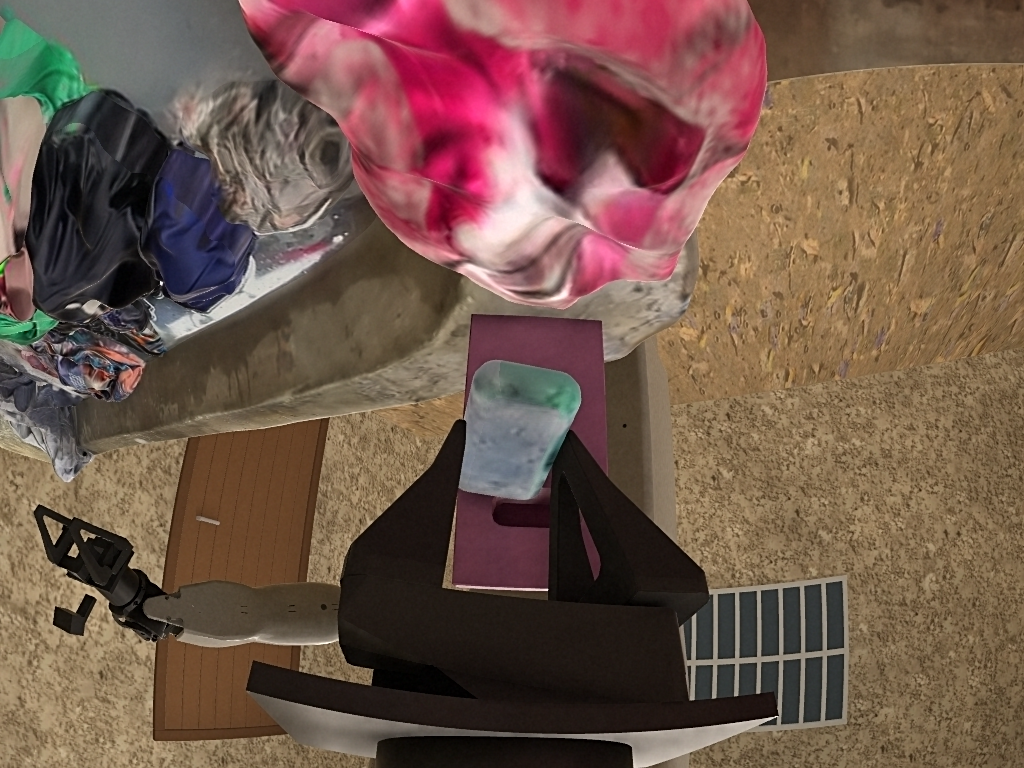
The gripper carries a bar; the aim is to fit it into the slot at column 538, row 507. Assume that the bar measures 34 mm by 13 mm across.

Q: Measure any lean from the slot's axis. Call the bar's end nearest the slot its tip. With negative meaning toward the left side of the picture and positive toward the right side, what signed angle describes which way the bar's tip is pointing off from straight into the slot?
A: -10.0°
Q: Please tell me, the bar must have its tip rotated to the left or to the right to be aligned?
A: To the right.
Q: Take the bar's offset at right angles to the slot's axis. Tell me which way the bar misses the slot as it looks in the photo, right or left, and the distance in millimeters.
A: Left, 18 millimeters
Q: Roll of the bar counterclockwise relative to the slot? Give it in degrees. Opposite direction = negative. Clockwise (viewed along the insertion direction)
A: -3.0
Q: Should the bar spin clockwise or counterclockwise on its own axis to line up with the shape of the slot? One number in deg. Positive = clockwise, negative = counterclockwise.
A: -3.0
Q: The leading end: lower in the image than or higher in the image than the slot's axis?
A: higher
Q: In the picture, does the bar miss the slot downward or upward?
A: It misses upward in the picture.
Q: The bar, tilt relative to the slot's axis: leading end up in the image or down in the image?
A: down
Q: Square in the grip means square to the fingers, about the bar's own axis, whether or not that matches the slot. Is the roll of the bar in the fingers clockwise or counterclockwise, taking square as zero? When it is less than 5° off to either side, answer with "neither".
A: neither
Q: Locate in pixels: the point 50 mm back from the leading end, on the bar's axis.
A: [523, 400]
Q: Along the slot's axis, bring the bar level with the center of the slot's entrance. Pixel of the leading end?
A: [493, 494]
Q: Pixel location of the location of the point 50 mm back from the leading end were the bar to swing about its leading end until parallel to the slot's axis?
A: [495, 449]
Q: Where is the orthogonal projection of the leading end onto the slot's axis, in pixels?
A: [541, 500]
